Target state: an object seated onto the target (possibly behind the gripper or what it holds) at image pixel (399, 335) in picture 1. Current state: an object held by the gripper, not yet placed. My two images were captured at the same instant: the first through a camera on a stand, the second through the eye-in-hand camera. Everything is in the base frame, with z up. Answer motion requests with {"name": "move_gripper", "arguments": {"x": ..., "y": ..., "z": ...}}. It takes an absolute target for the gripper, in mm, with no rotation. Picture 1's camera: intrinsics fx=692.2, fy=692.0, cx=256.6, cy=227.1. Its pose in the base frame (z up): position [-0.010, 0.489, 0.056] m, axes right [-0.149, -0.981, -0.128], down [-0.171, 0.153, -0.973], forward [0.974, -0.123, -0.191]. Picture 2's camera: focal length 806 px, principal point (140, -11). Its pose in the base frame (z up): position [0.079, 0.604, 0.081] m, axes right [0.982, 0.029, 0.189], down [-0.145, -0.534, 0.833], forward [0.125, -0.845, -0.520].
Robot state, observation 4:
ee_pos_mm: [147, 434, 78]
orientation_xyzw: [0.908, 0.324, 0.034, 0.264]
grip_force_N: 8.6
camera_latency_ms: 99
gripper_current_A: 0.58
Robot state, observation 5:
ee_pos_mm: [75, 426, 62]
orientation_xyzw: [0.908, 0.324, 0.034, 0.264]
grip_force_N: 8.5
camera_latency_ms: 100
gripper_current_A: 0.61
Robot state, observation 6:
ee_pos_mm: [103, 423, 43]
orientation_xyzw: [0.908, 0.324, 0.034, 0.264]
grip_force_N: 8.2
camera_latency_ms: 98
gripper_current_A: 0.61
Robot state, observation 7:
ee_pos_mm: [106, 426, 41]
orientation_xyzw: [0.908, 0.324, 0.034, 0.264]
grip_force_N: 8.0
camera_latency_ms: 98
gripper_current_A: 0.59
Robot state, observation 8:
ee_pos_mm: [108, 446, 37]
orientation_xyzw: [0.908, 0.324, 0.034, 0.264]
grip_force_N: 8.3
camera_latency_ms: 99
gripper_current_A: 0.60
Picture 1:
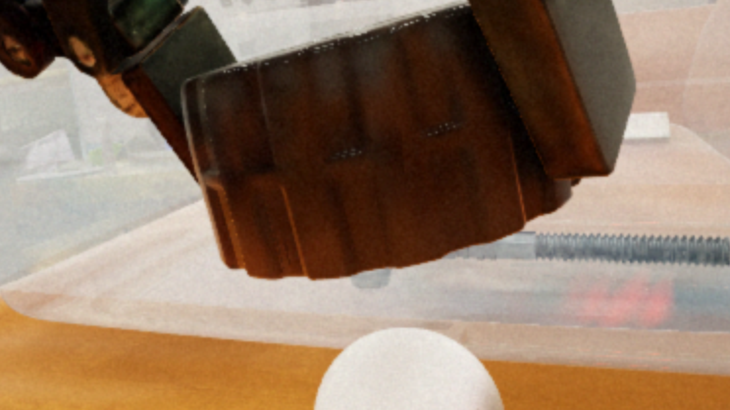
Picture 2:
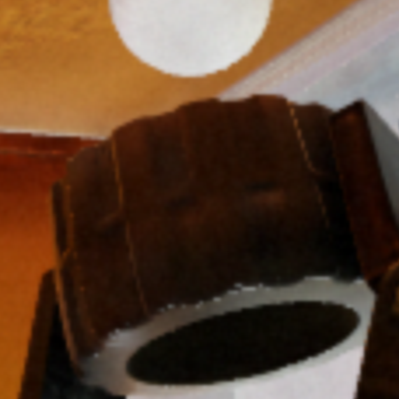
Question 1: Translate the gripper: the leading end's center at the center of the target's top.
{"name": "move_gripper", "arguments": {"x": 115, "y": 444, "z": 12}}
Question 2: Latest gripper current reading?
0.60 A
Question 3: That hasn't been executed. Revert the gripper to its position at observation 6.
{"name": "move_gripper", "arguments": {"x": 103, "y": 423, "z": 43}}
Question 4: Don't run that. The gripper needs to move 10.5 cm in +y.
{"name": "move_gripper", "arguments": {"x": 108, "y": 551, "z": 37}}
